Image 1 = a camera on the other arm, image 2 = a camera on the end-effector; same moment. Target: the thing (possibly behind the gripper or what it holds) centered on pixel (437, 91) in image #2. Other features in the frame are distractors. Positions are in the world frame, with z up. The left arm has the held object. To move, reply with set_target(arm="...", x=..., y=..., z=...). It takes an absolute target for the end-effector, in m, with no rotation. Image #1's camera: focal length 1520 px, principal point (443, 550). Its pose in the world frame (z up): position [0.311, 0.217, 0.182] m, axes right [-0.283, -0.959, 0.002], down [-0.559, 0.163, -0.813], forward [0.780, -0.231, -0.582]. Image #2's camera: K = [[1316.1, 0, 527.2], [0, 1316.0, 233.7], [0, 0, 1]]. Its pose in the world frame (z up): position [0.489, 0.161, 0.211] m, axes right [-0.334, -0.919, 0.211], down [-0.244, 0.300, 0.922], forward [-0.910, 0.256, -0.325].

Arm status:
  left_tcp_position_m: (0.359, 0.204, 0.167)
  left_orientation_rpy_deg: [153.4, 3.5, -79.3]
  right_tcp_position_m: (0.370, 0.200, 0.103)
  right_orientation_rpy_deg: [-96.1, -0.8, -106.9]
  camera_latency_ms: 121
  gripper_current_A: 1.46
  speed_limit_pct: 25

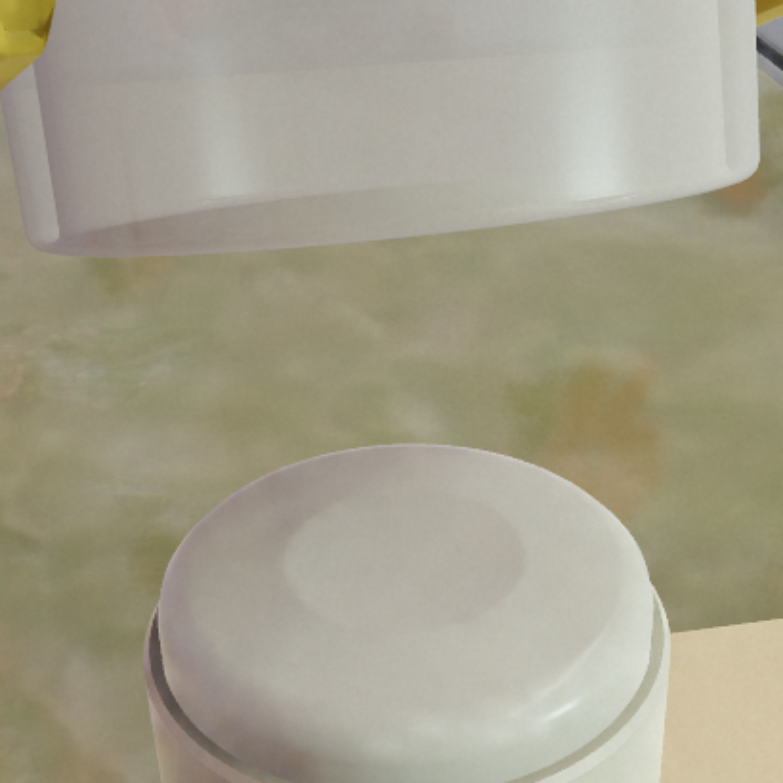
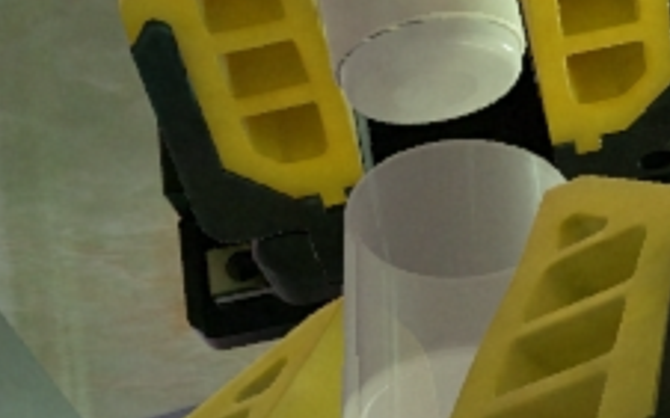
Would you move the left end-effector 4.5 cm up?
set_target(arm="left", x=0.359, y=0.204, z=0.212)
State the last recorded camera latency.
121 ms
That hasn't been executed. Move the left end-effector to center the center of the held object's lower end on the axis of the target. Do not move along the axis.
set_target(arm="left", x=0.359, y=0.204, z=0.167)
